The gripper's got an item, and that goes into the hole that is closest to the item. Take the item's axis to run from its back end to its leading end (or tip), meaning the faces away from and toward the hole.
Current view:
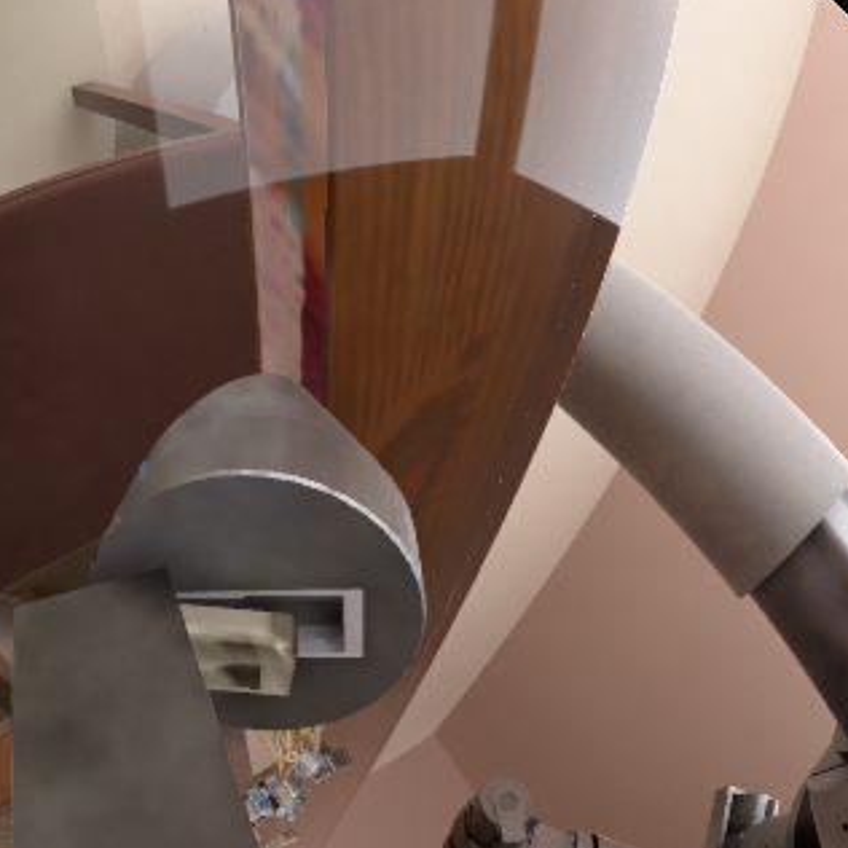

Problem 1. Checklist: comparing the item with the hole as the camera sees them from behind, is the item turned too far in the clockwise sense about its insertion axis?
Yes

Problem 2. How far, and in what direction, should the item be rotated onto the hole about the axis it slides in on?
11 degrees counterclockwise

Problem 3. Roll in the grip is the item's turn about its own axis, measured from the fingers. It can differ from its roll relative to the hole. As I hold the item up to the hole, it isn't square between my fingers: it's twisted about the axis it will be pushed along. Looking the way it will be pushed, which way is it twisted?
Clockwise

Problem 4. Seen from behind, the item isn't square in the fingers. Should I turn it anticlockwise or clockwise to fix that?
anticlockwise

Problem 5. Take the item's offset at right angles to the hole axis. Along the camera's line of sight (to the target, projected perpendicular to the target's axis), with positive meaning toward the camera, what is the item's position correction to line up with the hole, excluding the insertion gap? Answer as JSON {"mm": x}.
{"mm": 2.1}

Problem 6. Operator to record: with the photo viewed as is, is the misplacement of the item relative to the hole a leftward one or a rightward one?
Leftward

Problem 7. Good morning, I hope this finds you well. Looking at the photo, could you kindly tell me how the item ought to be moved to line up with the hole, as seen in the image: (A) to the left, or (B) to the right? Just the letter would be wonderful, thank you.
B

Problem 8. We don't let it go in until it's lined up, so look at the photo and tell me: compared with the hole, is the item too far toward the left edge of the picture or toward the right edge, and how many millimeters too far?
Toward the left edge, 7.1 mm

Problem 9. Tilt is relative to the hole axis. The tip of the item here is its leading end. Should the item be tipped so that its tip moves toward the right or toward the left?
Its tip should move toward the right.

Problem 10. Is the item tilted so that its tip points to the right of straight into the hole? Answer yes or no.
no

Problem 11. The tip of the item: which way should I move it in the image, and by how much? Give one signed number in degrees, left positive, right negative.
-4°
